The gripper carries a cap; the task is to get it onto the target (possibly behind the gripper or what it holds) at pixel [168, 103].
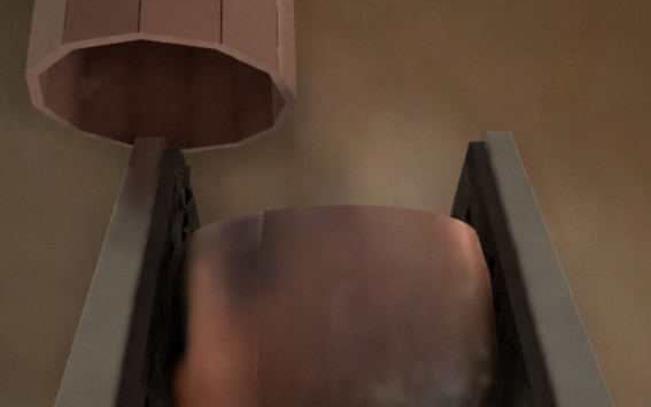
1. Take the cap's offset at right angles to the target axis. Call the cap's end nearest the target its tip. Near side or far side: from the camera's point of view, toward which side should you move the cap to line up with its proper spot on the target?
Near side

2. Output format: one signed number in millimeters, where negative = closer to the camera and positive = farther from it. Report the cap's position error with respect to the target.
1

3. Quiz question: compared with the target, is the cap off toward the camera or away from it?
Away from it

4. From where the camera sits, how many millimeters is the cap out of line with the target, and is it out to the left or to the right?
22 mm, to the right

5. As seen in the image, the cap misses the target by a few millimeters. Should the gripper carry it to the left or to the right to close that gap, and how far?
To the left, 22 mm

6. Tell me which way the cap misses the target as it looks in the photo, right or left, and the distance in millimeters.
Right, 22 millimeters
